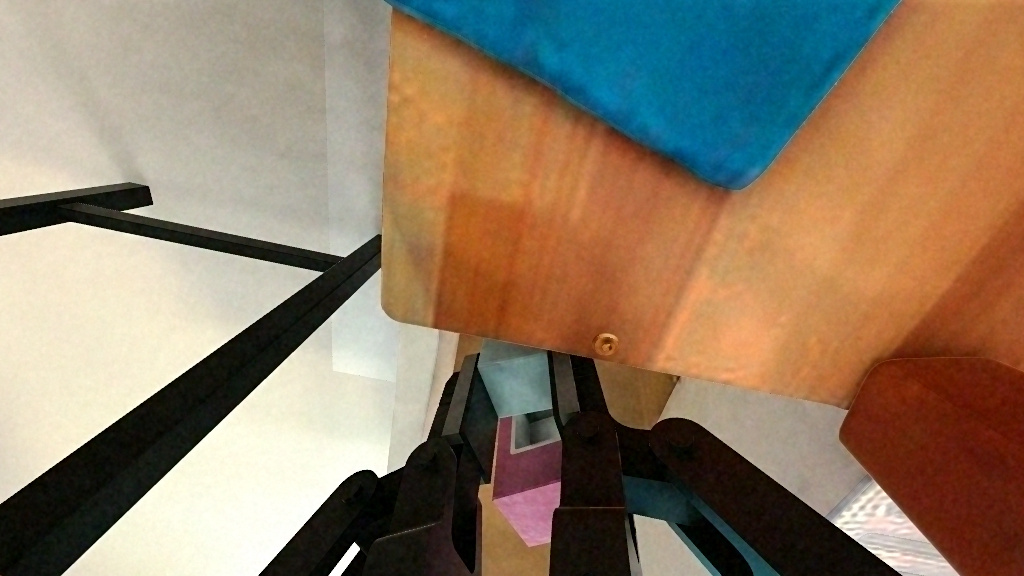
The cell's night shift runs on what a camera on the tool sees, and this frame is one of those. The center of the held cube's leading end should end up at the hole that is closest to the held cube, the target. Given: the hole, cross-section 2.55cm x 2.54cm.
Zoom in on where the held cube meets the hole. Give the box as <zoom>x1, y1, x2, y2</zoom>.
<zoom>410, 290, 640, 520</zoom>
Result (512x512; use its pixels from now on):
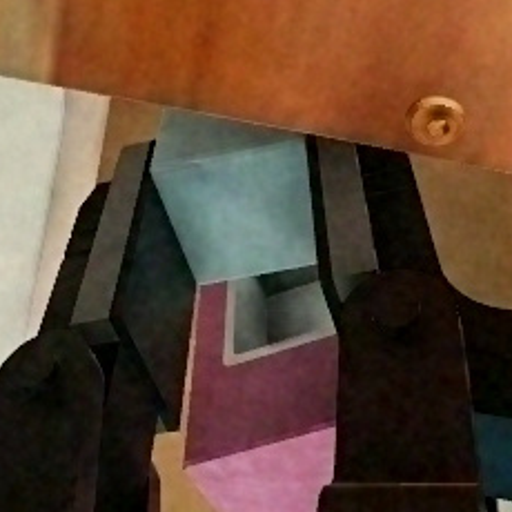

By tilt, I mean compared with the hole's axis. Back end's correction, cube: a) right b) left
b

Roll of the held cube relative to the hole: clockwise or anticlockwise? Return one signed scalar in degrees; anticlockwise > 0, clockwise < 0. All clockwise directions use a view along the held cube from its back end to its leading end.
0

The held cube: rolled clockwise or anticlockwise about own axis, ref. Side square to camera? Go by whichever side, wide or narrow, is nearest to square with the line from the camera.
clockwise

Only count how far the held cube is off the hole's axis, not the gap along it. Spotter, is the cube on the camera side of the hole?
Yes
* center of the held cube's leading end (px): [269, 222]
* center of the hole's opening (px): [295, 279]
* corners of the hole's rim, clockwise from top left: [237, 250], [350, 211], [366, 315], [232, 356]
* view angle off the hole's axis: 48°
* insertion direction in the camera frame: [0.44, 0.82, 0.37]
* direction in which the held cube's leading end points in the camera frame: [0.29, 0.88, 0.39]
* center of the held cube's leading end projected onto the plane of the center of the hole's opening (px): [315, 300]
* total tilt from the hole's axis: 9°
